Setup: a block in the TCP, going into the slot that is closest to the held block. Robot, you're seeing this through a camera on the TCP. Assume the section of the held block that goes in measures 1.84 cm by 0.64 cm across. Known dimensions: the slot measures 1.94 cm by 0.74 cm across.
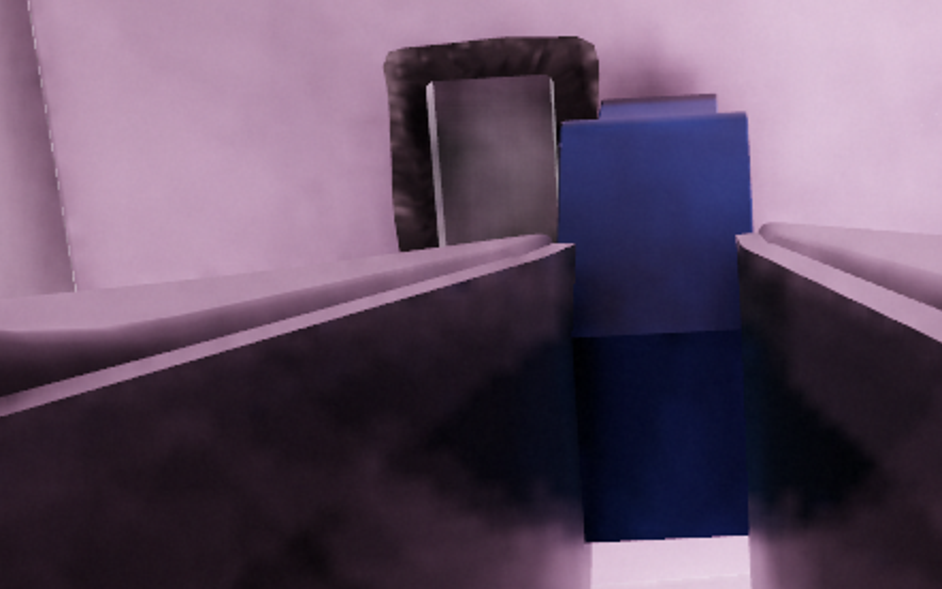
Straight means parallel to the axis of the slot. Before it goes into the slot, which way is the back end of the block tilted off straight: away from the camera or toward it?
The back end is tilted 8° toward the camera.

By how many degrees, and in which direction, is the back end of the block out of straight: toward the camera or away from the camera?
8°, toward the camera

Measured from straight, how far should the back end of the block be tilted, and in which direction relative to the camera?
8°, away from the camera

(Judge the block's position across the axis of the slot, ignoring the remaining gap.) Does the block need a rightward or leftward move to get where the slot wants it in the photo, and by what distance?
Leftward, 9 mm

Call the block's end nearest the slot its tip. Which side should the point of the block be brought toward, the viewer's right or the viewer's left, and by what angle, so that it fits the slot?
The viewer's left, 5°

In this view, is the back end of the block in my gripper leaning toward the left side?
Yes
